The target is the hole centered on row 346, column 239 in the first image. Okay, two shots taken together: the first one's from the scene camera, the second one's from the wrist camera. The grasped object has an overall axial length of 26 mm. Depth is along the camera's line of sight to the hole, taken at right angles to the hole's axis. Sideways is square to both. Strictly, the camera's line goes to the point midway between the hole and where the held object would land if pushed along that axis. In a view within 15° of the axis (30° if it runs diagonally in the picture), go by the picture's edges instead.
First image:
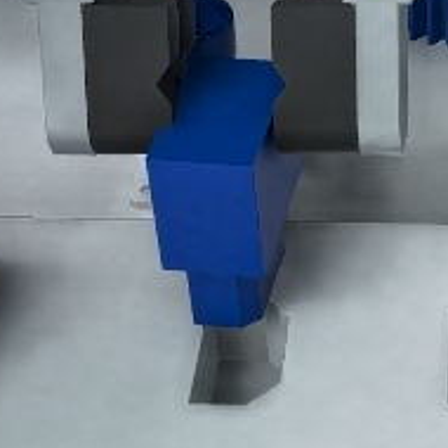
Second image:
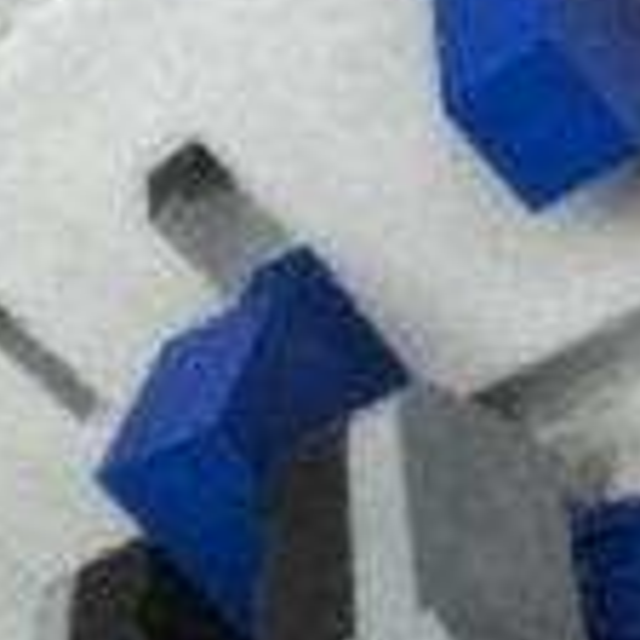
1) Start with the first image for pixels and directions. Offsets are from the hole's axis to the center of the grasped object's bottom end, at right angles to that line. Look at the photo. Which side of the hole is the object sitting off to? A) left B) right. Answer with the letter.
B
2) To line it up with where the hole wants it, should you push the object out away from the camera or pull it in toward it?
Pull in
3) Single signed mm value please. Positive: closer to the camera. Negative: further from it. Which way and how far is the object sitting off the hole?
-10.9
